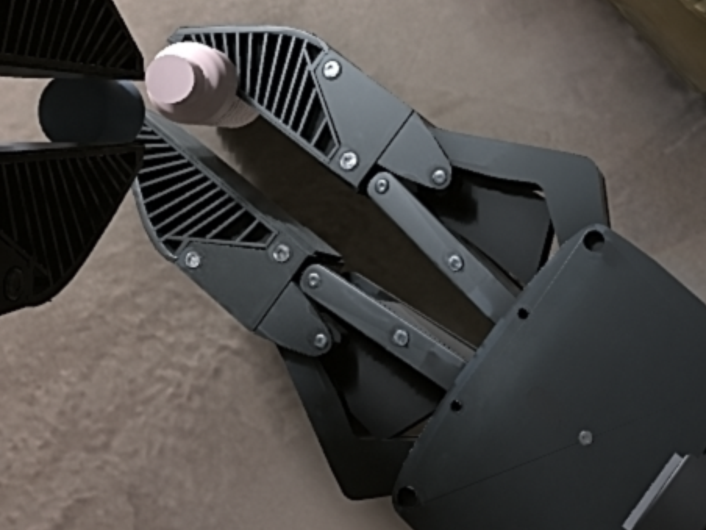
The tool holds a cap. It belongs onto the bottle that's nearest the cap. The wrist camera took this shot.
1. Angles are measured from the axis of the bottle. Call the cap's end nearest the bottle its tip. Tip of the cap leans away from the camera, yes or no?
No
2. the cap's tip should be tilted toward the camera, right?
no
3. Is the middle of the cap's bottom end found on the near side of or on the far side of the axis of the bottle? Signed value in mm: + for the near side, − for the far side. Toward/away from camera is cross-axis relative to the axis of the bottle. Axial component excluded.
-2.5
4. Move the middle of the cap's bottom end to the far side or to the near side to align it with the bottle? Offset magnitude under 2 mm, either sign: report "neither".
near side
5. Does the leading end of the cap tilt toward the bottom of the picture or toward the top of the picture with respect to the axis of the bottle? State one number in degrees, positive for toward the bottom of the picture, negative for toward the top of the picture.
-2
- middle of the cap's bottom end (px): [114, 112]
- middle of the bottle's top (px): [169, 78]
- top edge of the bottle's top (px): [173, 54]
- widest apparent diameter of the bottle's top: 49 px
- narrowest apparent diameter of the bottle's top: 48 px
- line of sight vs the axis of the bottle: 16°
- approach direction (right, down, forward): [0.00, 0.01, 1.00]
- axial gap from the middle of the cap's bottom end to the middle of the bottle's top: 27.2 mm
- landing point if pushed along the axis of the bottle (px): [153, 115]
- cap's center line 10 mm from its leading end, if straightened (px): [97, 111]
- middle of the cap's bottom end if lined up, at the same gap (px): [133, 70]
